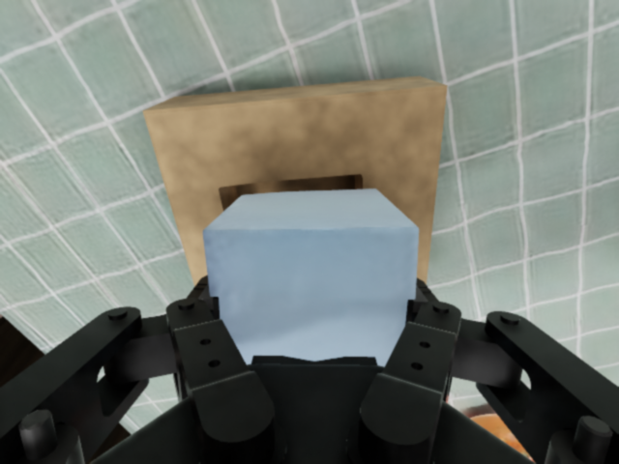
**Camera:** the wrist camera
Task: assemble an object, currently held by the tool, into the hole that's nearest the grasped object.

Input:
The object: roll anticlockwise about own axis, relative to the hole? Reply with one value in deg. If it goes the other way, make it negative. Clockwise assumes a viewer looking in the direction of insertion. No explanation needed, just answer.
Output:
-3
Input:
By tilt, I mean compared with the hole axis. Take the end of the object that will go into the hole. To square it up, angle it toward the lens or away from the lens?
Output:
Toward the lens
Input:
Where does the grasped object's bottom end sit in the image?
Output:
(310, 257)
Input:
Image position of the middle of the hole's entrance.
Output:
(297, 244)
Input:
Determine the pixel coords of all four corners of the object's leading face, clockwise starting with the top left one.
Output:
(240, 192), (376, 188), (374, 315), (251, 319)
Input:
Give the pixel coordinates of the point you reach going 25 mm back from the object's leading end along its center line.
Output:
(311, 275)
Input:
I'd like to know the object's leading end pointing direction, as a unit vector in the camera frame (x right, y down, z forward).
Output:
[0.00, -0.27, 0.96]
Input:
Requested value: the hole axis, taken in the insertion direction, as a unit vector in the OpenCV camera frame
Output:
[-0.01, -0.49, 0.87]
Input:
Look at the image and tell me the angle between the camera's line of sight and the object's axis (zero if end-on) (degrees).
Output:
20
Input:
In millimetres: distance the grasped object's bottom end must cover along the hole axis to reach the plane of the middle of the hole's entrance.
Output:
13 mm
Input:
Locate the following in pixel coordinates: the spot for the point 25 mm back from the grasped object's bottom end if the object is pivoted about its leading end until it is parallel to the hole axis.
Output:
(311, 286)
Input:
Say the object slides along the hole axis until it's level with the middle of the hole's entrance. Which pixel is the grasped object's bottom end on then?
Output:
(310, 244)
